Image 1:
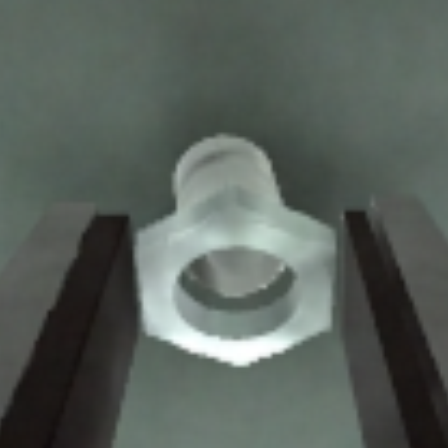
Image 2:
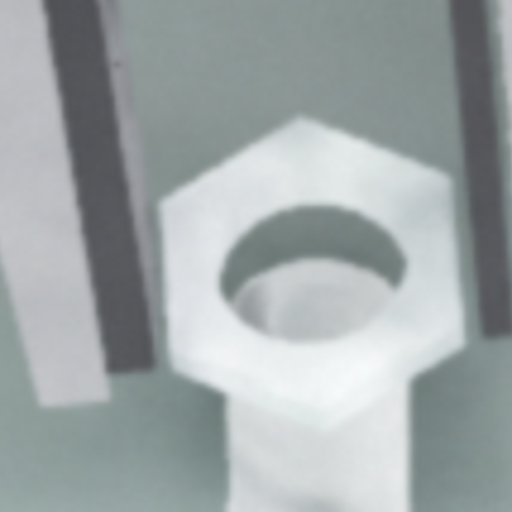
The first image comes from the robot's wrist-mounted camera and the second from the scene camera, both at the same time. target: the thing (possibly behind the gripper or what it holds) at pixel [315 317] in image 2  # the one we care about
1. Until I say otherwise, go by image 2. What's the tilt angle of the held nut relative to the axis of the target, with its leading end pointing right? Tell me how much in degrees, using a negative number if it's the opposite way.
3
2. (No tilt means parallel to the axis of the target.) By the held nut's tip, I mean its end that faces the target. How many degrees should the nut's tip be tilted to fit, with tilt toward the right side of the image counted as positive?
-3°
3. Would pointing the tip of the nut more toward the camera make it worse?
No
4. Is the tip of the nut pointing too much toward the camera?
No
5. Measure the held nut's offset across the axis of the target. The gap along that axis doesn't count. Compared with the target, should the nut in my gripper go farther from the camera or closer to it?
It should go farther from the camera.
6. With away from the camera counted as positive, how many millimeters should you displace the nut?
0.6 mm
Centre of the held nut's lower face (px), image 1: (236, 268)
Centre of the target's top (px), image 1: (235, 247)
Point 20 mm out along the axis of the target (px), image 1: (254, 361)
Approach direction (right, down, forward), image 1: [-0.11, -0.41, 0.91]
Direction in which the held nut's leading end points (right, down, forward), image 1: [-0.04, -0.64, 0.77]
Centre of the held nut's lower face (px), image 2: (314, 287)
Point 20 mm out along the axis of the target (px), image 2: (313, 71)
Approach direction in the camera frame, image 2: [0.01, 0.68, 0.73]
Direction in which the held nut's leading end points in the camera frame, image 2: [0.07, 0.46, 0.88]
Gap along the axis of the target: 0.0032 m
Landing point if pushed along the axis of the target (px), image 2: (314, 325)
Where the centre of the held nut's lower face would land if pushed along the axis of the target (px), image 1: (234, 253)
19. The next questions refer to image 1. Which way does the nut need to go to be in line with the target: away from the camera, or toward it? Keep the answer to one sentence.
It needs to go toward the camera.
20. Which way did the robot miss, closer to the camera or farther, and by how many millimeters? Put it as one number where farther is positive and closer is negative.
+0.6 mm
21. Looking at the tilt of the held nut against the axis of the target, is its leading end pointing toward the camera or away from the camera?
Toward
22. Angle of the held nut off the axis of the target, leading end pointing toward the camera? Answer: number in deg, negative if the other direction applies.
15
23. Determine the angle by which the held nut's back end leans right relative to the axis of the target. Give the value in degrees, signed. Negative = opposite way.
-6
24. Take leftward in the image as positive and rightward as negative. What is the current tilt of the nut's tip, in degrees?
-6°
